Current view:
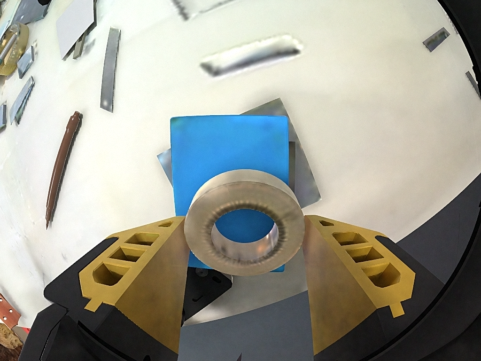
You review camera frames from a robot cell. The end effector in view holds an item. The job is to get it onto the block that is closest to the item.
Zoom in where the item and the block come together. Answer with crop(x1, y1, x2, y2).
crop(90, 0, 390, 300)
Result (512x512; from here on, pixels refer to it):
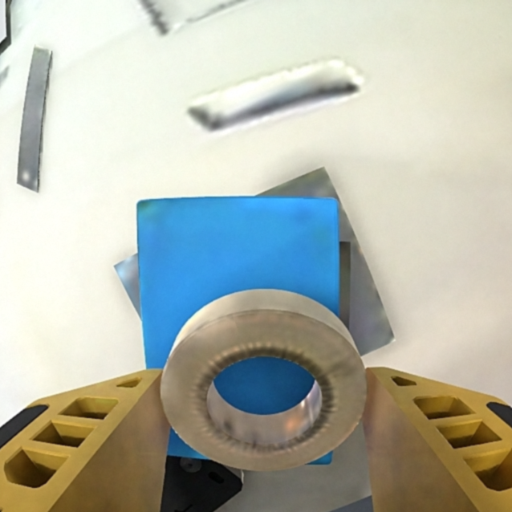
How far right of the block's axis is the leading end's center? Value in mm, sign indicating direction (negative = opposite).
7.5
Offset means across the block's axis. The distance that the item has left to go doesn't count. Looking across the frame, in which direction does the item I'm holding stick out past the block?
To the right.
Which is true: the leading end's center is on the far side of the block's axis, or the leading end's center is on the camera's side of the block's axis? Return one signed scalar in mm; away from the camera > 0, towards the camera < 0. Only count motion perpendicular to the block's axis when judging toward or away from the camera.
2.3
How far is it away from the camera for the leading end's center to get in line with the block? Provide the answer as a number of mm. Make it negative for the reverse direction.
-2.3
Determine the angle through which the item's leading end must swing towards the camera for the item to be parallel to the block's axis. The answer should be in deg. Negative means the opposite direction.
-14
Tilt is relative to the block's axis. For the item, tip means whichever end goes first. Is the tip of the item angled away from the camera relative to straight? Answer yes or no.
no
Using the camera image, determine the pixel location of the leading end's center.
[264, 376]
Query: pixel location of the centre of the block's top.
[240, 347]
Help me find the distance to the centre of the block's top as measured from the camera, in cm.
12.1 cm
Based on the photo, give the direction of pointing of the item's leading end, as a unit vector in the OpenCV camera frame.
[0.01, -0.43, 0.91]
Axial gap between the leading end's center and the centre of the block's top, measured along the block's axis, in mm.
19.4 mm
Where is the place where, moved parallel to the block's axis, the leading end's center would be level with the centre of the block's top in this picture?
[263, 354]
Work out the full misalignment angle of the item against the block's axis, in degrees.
14
